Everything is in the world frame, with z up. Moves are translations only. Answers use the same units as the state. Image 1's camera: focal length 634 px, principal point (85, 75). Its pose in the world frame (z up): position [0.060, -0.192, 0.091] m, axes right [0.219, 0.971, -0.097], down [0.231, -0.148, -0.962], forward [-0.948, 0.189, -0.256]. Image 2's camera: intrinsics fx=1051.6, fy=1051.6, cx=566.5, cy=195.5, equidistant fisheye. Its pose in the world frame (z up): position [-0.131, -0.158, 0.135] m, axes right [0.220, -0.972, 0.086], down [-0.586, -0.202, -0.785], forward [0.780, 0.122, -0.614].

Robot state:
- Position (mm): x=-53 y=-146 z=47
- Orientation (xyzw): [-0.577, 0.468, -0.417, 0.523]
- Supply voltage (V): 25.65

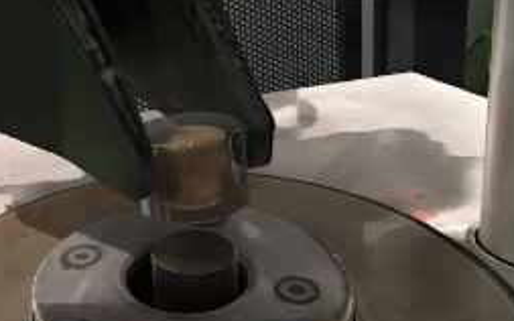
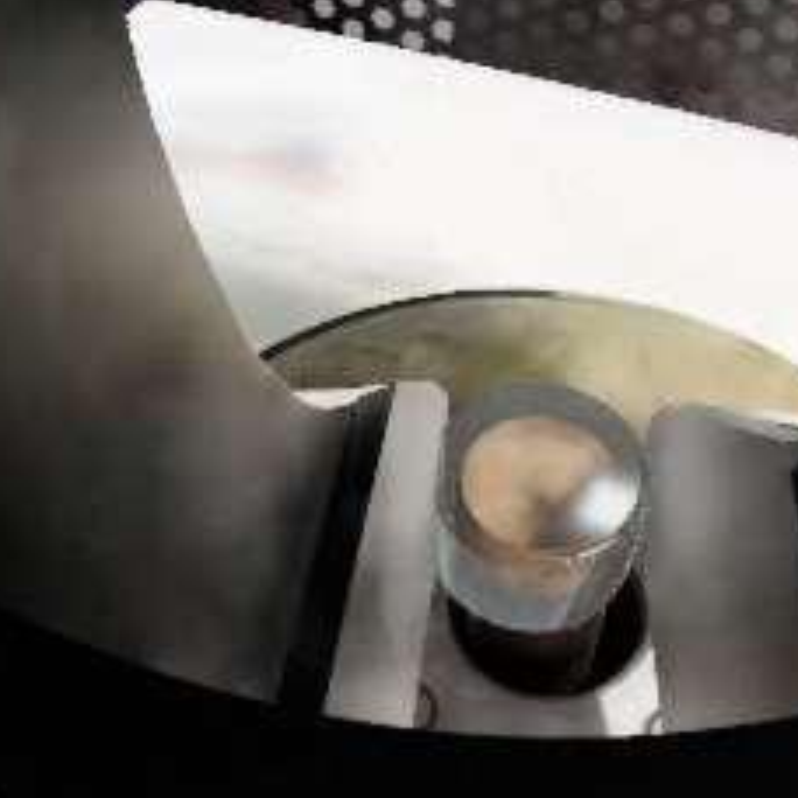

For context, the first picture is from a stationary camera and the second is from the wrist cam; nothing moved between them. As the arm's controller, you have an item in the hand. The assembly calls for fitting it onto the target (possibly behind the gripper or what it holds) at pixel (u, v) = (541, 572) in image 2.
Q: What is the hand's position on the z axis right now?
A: 47 mm
